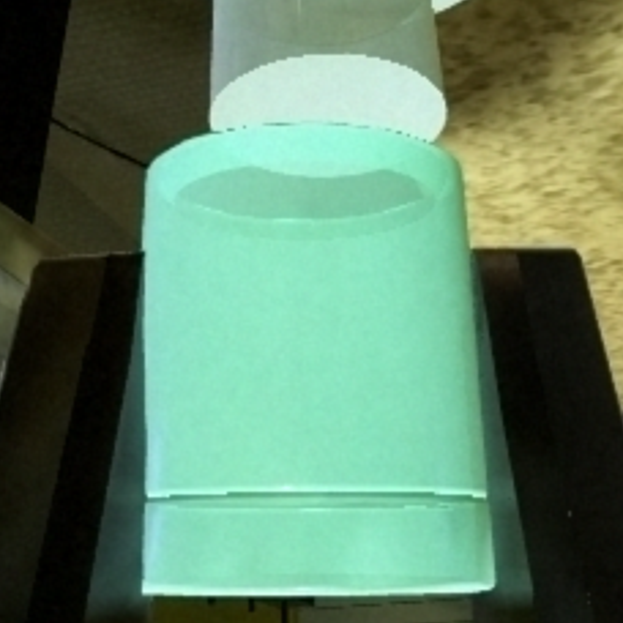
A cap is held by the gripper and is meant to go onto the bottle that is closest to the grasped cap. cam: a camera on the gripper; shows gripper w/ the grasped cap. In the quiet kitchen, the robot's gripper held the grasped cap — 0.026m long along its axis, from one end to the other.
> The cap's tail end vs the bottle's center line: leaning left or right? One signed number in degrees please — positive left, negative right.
1

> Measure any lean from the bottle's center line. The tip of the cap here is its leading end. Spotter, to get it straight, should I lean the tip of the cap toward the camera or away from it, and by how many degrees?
Away from the camera, 10°

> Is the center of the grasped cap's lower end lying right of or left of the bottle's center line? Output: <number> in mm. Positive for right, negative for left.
-1.9

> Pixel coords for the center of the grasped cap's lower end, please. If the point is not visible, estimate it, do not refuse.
(304, 176)

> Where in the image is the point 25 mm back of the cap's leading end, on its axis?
(309, 580)

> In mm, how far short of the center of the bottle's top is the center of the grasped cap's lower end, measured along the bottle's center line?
4.4 mm
